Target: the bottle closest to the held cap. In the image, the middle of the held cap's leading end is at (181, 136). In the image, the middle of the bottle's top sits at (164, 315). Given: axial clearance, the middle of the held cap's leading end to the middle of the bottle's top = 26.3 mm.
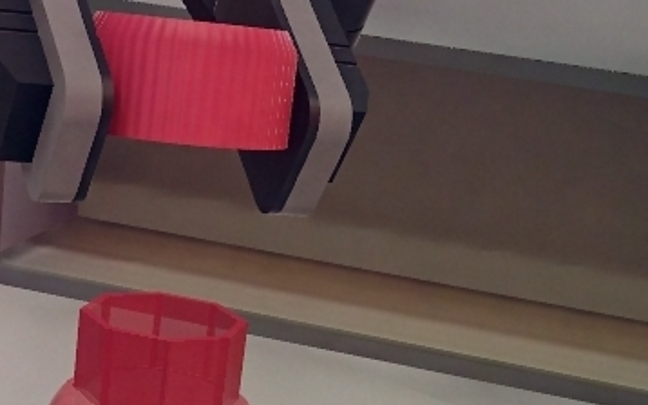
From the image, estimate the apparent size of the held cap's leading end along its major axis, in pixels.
212

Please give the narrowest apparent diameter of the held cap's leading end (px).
15

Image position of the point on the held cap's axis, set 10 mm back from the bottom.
(188, 65)

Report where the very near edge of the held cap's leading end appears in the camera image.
(180, 144)

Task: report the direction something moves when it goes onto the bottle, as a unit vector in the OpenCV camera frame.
[-0.11, 0.93, 0.36]

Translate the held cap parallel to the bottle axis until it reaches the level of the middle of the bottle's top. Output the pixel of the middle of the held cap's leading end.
(163, 311)

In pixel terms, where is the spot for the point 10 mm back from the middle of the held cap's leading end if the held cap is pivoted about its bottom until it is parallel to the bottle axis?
(188, 65)

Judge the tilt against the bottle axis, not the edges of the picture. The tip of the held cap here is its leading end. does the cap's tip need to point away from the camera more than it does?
yes

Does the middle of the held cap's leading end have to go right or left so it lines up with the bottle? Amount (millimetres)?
0.2 mm right

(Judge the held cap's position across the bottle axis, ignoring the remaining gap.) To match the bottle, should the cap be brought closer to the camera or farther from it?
Closer

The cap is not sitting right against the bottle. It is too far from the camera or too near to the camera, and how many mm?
Too far from the camera, by 1.7 mm.

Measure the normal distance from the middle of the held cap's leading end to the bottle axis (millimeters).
1.7
